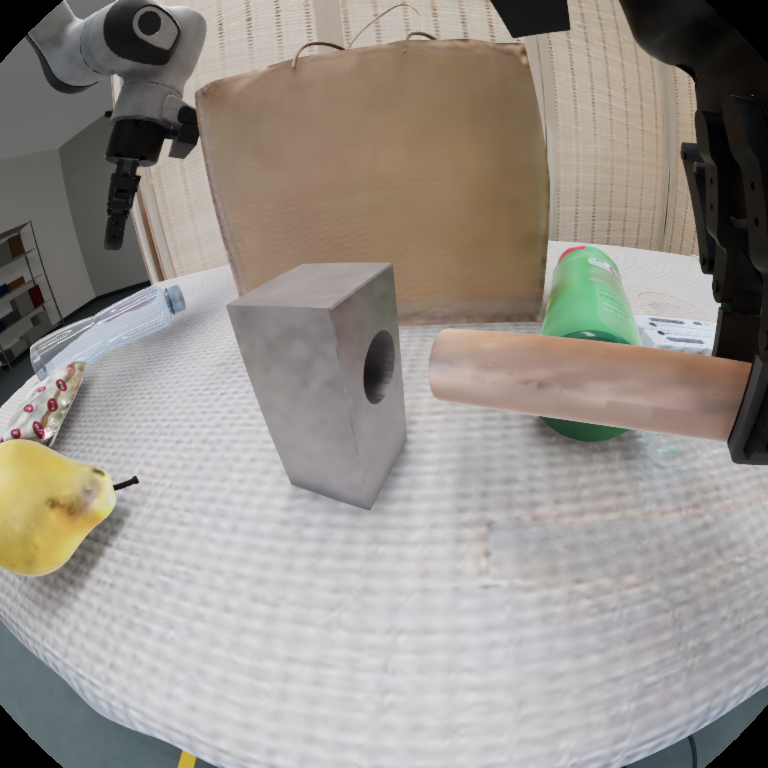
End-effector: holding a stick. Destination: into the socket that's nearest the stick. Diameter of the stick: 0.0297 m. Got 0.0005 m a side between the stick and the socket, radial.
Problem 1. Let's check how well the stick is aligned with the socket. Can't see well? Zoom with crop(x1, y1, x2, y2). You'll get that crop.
crop(250, 170, 700, 620)
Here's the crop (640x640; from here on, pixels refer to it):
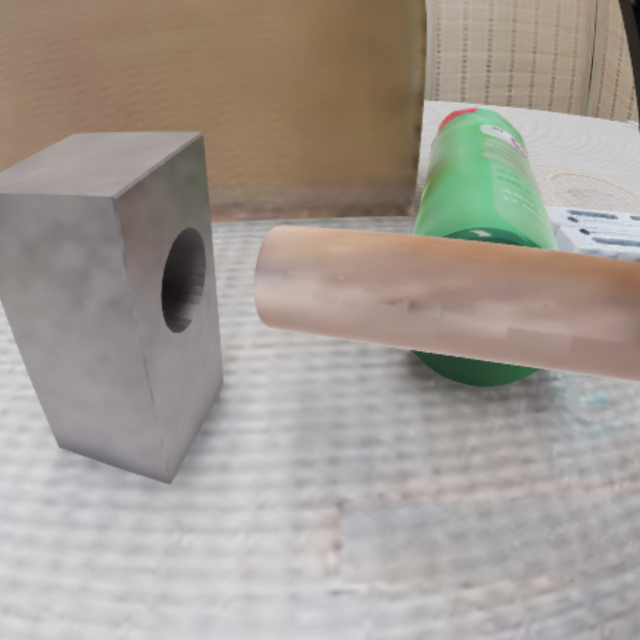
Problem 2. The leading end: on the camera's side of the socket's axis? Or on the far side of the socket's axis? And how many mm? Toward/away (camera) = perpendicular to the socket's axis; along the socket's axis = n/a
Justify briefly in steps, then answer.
Leading end at [272, 276], socket at [185, 280]
Gap along the axis ≈ 23.1 mm
Pushed straight in, it lands at [197, 266]
Its miss has a component of 10.3 px away from the camera
Scale that way ≈ 1.3 px/mm
Offset = 10.3 / 1.3 = 7.9 mm
Answer: Far side, 7.9 mm
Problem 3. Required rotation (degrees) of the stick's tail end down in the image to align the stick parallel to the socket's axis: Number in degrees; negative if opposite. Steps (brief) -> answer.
Leading end at [272, 276]
50 mm back along its center line: [450, 296]
If it were straight, that would be at [448, 302]
The difference has a component of 5.2 px up in the image
At about 3.83 px/mm, that's 5.2 / 3.83 = 1.4 mm
Its tail end leans asin(1.4 / 50) = 2° that way, so its leading end points down in the image
Answer: 2
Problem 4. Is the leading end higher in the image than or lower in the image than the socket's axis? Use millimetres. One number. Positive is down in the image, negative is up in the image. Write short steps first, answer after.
Leading end at [272, 276], socket at [185, 280]
Gap along the axis ≈ 23.1 mm
Pushed straight in, it lands at [197, 266]
Its miss has a component of 15.7 px up in the image
Scale that way ≈ 3.43 px/mm
Offset = 15.7 / 3.43 = 4.6 mm
Answer: -4.6
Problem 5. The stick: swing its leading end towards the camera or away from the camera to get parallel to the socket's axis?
Towards
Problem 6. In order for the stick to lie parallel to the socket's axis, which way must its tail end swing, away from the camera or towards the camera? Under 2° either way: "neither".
Away
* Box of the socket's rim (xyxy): [161, 227, 205, 333]
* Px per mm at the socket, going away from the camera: 1.4
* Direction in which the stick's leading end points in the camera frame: [-0.85, -0.12, 0.51]
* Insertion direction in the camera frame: [-0.92, -0.15, 0.37]
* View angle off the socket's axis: 67°
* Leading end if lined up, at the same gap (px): [264, 291]
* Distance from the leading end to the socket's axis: 9.2 mm
